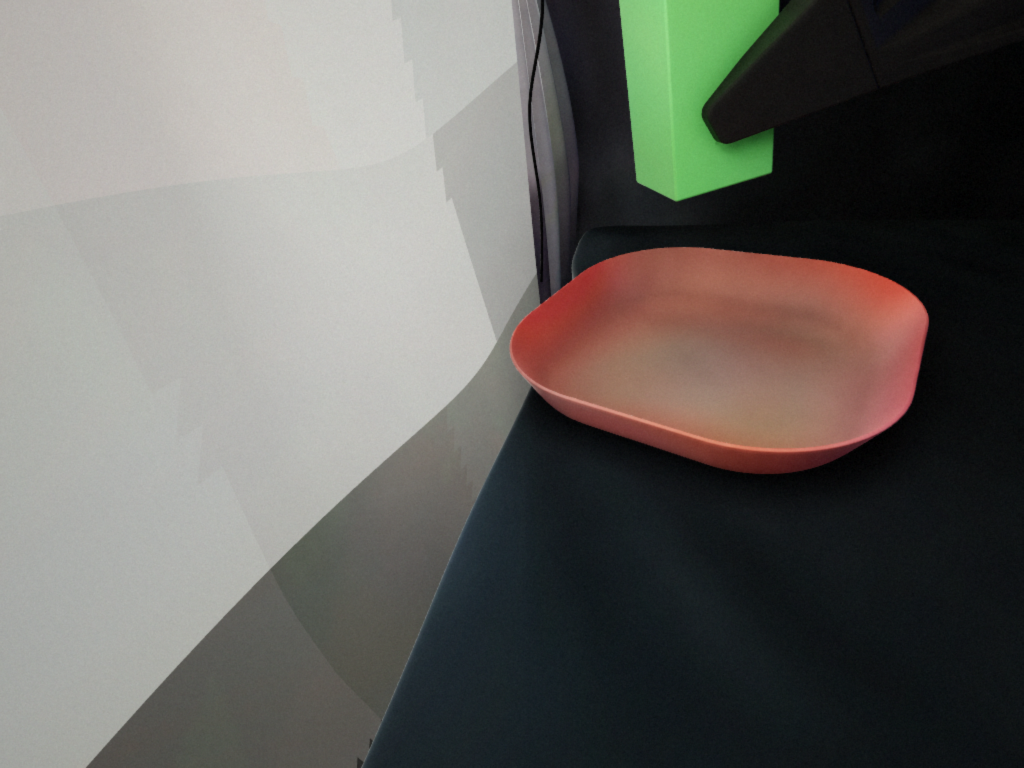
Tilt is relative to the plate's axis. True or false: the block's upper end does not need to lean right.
false
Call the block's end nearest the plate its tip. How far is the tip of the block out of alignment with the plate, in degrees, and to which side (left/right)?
5 degrees, right
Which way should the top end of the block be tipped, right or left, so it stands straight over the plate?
It should be tipped right.
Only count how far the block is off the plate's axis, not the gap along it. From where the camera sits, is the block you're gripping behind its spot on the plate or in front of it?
In front
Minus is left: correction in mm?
5.1 mm
